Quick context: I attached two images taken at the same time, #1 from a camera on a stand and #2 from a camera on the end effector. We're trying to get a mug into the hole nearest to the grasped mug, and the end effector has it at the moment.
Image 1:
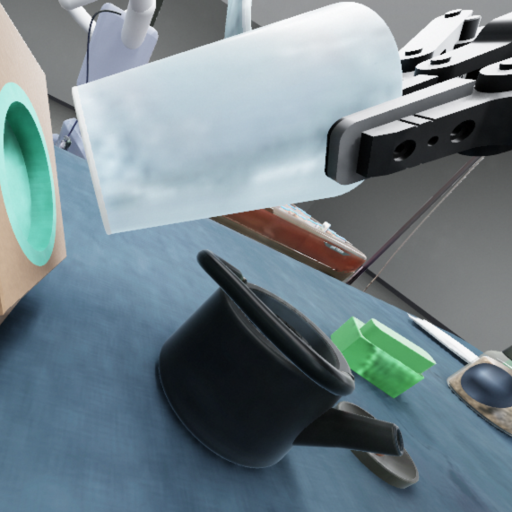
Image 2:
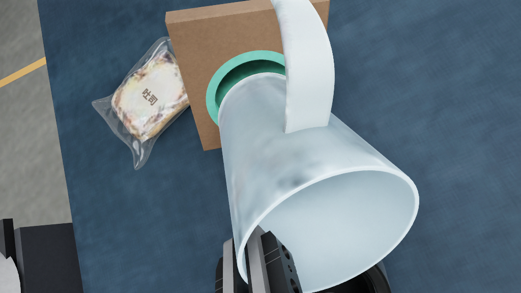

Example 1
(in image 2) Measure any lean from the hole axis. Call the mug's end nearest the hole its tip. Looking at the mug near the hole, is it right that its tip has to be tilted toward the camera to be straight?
Yes
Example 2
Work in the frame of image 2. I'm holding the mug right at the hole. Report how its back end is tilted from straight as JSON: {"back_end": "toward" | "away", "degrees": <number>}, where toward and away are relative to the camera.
{"back_end": "toward", "degrees": 7.3}
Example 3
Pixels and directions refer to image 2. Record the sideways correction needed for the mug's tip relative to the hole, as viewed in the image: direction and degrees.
Right, 5.2°
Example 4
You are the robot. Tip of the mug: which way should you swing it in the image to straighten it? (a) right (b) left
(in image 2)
a
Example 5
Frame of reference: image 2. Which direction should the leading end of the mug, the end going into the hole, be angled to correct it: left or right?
right
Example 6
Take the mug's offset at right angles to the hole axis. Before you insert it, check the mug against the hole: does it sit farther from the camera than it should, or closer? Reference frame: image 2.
Closer
